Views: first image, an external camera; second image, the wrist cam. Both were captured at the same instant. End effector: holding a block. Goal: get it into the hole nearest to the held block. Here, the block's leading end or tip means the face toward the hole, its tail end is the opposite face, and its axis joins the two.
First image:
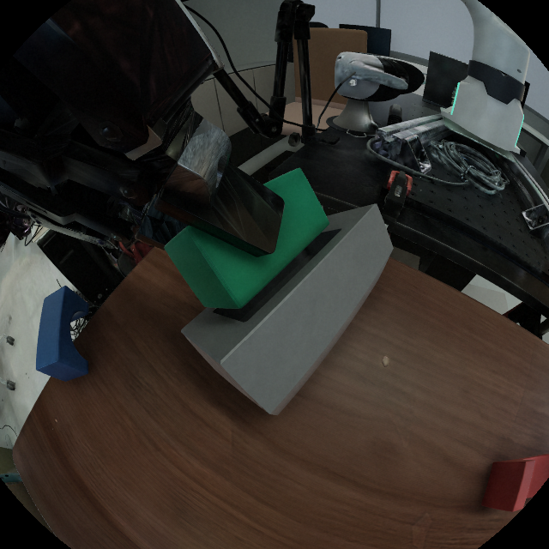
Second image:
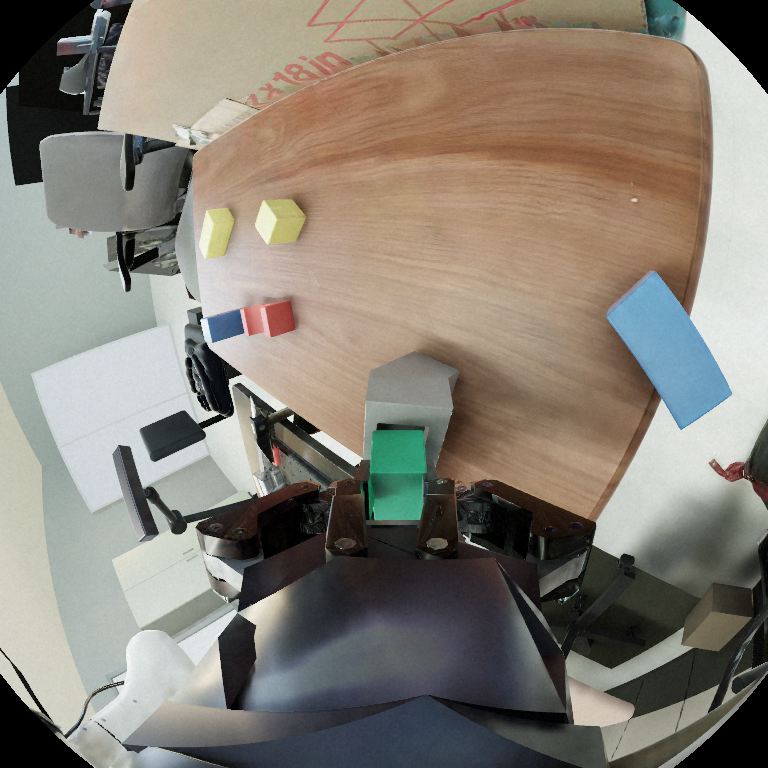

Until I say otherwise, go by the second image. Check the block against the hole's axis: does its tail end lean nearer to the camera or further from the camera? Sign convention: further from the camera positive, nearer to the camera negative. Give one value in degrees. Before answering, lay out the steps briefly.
Leading end at (397, 462)
20 mm back along its center line: (397, 490)
If it were straight, that would be at (397, 489)
The difference has a component of 0.4 px further from the camera
At about 0.95 px/mm, that's 0.4 / 0.95 = 0.4 mm
Its tail end leans asin(0.4 / 20) = 1° that way, so its leading end points nearer to the camera
=> 1
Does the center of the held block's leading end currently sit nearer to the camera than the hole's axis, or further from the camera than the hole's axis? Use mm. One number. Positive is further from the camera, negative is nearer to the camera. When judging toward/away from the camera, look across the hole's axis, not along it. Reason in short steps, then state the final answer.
The second image: leading end at (397, 462), hole at (397, 458)
The first image: leading end at (271, 262), hole at (279, 268)
Let g be the gap along the axis, d the offset away from the second image's camera, and s the offset to the right in the second image
s ≈ 0.2 mm
In the second image it looks 2.1 mm out along the axis: 0.78 g + 0.62 d = 2.1
In the first image it looks -1.5 mm across the axis (right is positive): 0.79 d - 0.62 s = -1.5
Solving: g = 4.1 mm, d = -1.7 mm
=> -1.7
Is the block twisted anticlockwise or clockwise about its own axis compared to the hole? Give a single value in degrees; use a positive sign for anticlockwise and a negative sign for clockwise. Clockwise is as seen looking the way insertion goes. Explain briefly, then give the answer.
Across its leading end, its midline runs from (374, 462) to (421, 462)
Matched to the hole, that would run from (374, 460) to (420, 463)
So it's rolled about 6° anticlockwise
=> 6
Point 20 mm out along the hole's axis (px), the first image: (255, 227)
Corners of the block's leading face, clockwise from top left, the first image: (204, 308), (288, 236), (331, 223), (241, 310)
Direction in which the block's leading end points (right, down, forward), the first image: [0.48, 0.82, 0.31]
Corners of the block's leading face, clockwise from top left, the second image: (371, 429), (423, 429), (418, 488), (376, 488)
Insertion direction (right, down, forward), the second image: [0.04, -0.62, 0.78]
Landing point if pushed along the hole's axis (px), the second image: (397, 457)
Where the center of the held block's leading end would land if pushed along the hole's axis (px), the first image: (276, 271)
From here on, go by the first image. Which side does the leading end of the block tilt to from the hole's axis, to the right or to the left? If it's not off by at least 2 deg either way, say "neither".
neither
